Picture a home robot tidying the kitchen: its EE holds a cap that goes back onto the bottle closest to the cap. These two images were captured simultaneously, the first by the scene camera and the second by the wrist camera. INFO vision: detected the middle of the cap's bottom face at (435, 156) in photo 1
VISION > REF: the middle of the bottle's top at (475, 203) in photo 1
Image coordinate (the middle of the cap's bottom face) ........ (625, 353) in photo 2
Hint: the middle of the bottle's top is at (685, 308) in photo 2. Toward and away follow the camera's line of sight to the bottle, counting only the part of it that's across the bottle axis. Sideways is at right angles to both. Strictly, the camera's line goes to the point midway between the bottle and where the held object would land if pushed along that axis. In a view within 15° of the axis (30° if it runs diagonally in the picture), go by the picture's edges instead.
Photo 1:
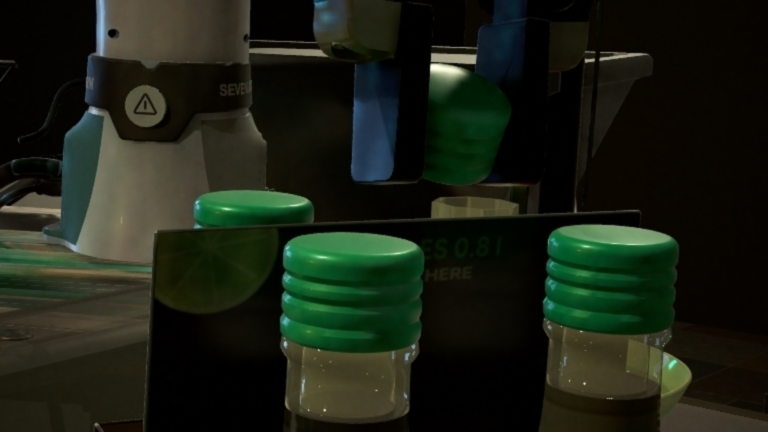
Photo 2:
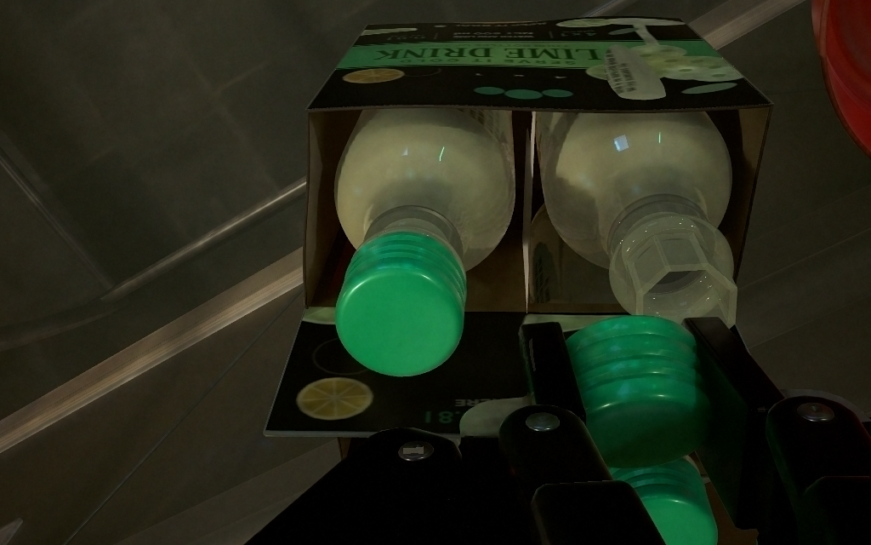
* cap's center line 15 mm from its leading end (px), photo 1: (455, 98)
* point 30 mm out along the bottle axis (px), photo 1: (483, 73)
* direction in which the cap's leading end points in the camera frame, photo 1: [-0.27, 0.82, 0.50]
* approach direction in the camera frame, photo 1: [-0.05, 0.99, 0.16]
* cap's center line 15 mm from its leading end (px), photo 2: (637, 426)
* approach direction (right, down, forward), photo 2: [0.06, -0.44, 0.89]
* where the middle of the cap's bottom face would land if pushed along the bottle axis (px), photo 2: (617, 322)
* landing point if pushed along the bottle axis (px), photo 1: (432, 206)
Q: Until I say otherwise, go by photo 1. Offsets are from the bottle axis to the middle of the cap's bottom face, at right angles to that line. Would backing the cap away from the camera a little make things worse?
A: No
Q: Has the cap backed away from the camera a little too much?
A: No
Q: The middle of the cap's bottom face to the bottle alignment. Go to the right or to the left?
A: right
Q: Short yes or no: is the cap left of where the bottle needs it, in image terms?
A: Yes
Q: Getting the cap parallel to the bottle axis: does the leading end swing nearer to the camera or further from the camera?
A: nearer
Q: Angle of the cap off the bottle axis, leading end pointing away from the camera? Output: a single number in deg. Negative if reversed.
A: 21
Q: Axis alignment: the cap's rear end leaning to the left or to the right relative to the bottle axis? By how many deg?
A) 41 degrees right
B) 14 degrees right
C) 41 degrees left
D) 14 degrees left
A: B
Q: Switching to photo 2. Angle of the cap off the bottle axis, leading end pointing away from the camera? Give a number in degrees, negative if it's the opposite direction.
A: -25
